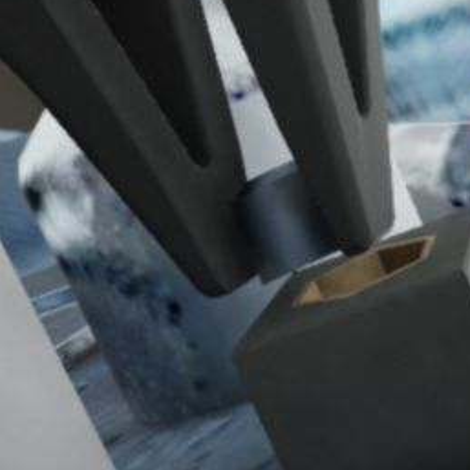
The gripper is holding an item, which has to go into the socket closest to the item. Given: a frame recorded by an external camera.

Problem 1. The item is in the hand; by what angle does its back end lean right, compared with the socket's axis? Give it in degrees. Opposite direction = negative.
-1

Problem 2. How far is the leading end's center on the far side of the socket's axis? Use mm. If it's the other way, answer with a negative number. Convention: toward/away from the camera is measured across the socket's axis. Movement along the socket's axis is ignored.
2

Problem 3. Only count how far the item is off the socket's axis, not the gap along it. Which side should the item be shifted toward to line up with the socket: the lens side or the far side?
the lens side

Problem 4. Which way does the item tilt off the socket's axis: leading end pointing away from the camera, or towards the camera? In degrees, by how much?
towards, 11°

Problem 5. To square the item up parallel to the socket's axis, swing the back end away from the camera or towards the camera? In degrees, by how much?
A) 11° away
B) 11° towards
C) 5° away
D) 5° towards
B
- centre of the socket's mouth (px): (364, 270)
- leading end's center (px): (324, 257)
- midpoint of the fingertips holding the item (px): (303, 264)
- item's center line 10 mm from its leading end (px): (290, 185)
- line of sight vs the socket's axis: 78°
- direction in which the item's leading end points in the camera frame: [0.42, 0.91, 0.02]
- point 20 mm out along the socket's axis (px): (301, 123)
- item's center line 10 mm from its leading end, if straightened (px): (292, 185)
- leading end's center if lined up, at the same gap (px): (355, 247)
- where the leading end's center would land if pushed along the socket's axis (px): (333, 279)
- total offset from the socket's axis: 5 mm
